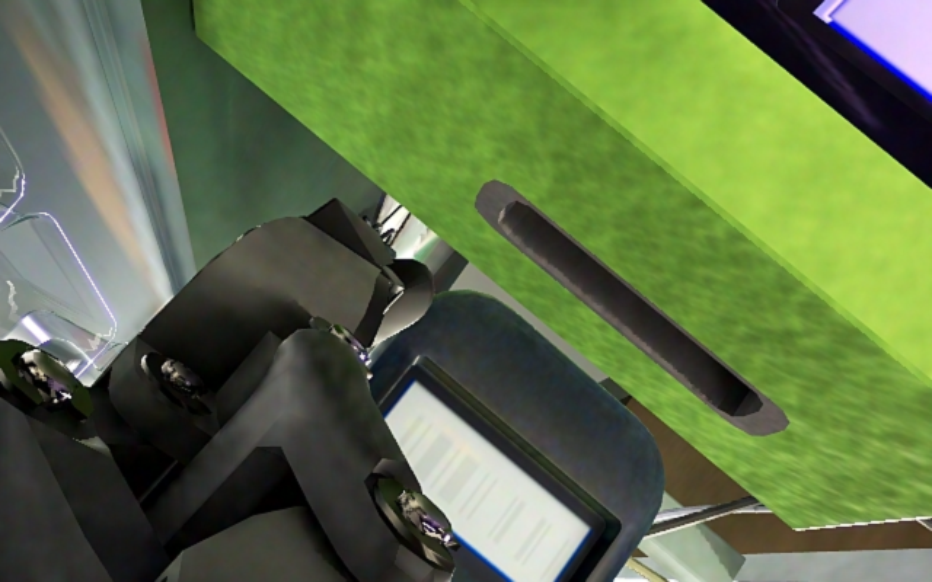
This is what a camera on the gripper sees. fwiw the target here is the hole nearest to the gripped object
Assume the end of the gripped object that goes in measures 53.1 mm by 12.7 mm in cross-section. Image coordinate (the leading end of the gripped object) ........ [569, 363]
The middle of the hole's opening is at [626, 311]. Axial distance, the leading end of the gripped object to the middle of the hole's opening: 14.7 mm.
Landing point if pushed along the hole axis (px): [618, 299]
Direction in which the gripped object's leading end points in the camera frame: [0.61, -0.75, 0.26]

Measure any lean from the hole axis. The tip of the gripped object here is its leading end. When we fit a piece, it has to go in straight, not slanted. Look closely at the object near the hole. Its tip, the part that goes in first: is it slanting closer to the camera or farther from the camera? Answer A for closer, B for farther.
A

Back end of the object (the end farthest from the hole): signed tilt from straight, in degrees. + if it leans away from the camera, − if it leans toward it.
5°
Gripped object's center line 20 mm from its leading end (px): [497, 458]

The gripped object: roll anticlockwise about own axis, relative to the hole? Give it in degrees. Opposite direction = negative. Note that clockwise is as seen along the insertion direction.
-8

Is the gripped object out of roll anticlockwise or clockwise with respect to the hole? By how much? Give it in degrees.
Clockwise, 8°

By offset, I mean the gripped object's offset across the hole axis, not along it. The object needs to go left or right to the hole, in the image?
Right

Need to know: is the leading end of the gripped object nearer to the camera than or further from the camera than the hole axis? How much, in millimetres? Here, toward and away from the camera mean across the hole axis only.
Nearer, 1.8 mm
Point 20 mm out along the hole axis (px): [560, 398]
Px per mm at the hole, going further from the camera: 2.4
